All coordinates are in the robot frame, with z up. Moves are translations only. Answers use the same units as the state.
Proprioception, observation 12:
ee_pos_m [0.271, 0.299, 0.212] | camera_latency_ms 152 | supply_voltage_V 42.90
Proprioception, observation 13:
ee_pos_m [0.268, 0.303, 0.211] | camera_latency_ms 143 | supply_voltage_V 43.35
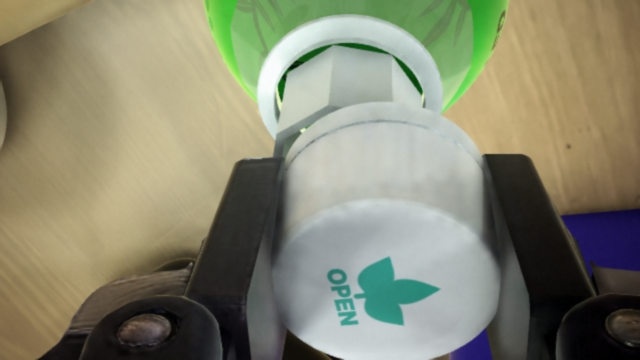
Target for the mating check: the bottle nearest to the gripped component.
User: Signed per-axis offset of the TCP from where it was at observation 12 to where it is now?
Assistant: [-0.003, 0.004, -0.001]

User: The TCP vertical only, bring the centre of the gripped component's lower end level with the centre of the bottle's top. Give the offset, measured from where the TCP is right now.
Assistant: [0.000, 0.000, -0.006]

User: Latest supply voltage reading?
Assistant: 43.35 V
